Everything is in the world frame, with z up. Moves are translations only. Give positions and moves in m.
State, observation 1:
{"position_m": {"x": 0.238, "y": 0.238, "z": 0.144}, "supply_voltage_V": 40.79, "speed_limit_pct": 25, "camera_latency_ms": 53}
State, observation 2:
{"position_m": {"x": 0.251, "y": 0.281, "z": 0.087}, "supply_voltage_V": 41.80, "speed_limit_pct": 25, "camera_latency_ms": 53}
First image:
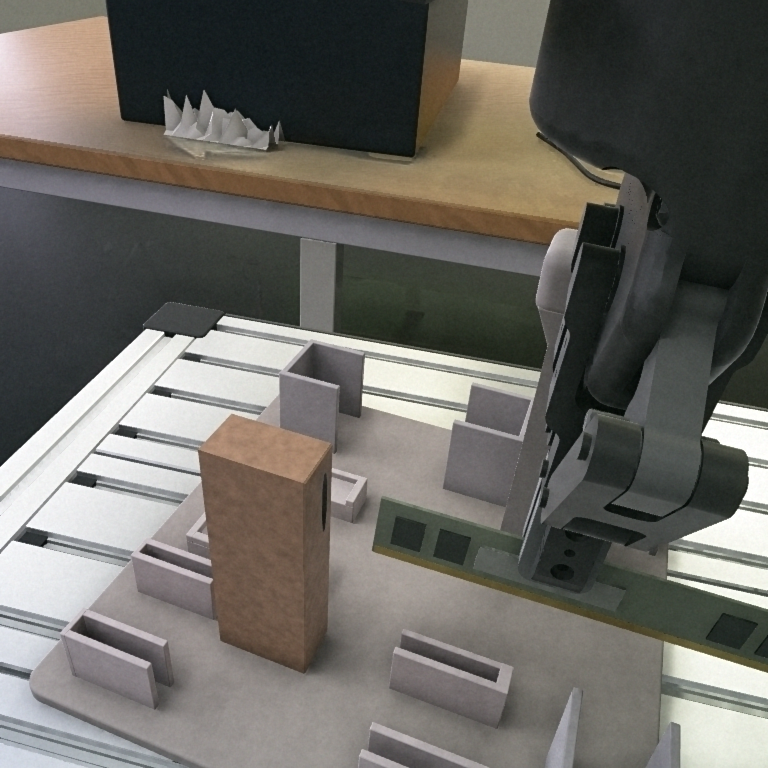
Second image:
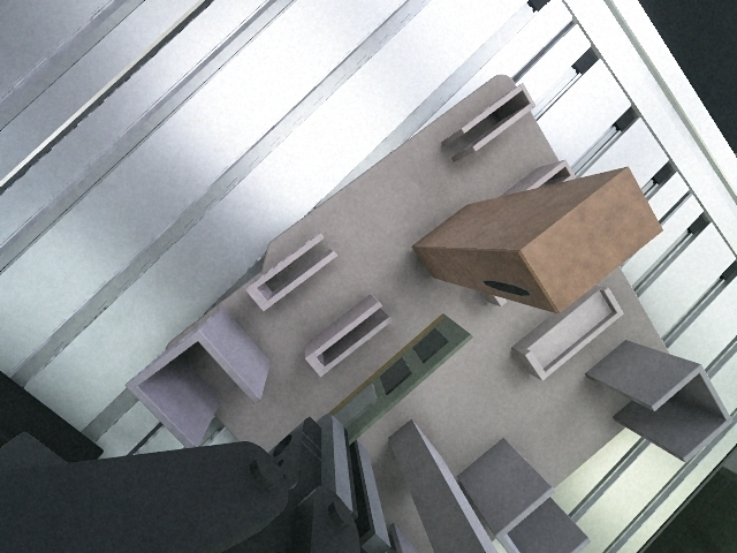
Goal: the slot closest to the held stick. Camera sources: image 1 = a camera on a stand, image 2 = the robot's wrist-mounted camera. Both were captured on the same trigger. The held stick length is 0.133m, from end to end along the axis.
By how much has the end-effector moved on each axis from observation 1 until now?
{"x": 0.013, "y": 0.043, "z": -0.057}
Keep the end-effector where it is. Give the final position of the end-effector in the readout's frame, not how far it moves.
{"x": 0.251, "y": 0.281, "z": 0.087}
